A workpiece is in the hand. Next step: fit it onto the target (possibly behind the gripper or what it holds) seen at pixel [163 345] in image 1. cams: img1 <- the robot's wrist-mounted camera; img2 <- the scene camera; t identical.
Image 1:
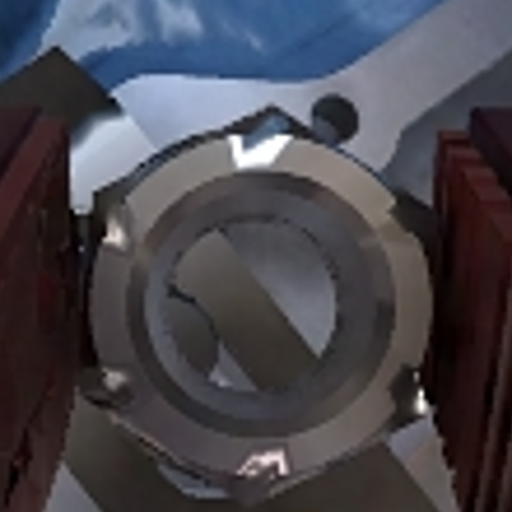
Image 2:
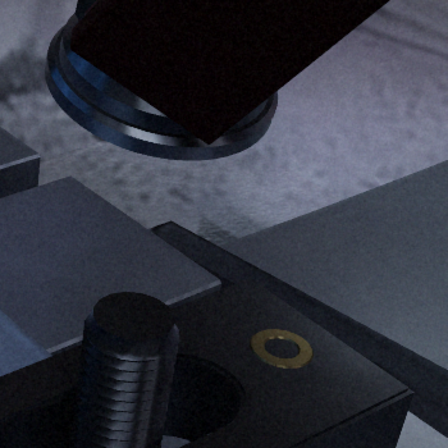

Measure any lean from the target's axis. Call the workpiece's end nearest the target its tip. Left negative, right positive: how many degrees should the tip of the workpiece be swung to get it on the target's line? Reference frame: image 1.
-10°
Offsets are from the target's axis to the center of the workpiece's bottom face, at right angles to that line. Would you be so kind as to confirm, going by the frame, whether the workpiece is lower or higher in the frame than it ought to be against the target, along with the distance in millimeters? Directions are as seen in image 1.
Higher, 1 mm
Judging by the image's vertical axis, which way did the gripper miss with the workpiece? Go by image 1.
Up
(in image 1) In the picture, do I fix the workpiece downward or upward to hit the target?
Fix it downward in the picture.
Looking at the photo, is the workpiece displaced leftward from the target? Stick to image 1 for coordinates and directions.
No
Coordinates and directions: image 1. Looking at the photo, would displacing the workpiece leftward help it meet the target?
Yes
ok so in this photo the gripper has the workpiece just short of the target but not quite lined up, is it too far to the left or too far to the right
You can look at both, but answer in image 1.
too far to the right
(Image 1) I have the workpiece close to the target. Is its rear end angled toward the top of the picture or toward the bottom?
Bottom
